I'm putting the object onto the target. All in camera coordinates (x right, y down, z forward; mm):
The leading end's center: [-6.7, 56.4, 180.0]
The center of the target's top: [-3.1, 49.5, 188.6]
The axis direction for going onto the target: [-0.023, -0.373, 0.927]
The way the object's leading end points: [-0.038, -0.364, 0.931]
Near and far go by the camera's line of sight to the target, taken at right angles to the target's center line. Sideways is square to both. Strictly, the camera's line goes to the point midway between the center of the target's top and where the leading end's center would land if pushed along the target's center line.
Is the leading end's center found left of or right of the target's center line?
left
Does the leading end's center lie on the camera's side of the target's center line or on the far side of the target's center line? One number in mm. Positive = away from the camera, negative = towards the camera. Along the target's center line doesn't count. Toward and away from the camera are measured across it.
+3.2
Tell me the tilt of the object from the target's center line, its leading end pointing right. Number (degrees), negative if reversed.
-1
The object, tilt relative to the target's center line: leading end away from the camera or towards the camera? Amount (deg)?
away, 1 degree
